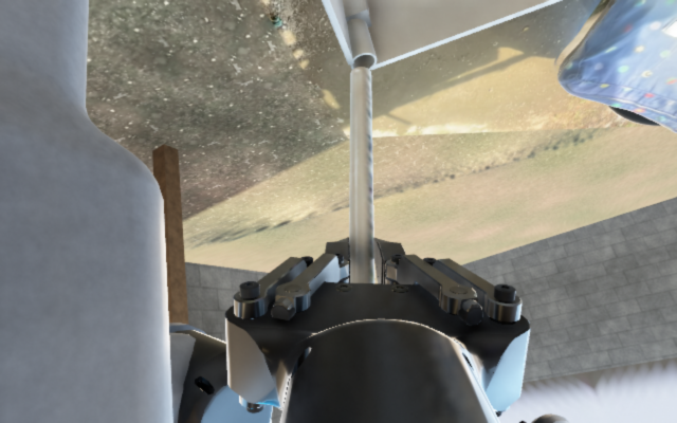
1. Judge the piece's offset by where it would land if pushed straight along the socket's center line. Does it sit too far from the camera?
Yes.
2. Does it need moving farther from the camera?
No.
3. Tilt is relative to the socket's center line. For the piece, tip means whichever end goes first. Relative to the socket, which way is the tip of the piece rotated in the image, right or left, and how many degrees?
Right, 11.9 degrees
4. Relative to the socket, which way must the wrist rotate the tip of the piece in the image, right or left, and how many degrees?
Left, 11.9 degrees
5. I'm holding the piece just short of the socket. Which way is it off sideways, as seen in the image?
Left.
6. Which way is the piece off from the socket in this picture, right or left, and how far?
Left, 4 mm
